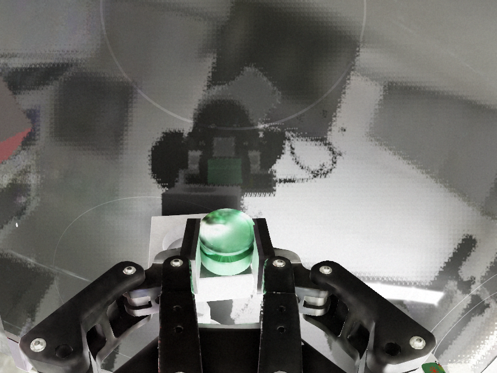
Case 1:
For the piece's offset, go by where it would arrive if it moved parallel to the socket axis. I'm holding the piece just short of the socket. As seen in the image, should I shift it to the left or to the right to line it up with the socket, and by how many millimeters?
To the left, 21 mm
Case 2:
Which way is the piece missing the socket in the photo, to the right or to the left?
It's missing it to the right.
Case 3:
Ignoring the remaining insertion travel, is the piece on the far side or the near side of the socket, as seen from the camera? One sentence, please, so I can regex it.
It is on the near side.
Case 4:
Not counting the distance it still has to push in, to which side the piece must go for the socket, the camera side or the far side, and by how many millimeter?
To the far side, 11 mm.
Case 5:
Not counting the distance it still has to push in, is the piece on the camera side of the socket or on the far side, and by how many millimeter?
On the camera side, 11 mm.
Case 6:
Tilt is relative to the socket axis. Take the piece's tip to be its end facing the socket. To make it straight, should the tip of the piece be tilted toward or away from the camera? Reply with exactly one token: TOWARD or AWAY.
TOWARD
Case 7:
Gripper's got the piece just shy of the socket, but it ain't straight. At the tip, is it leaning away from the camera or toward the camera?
Away
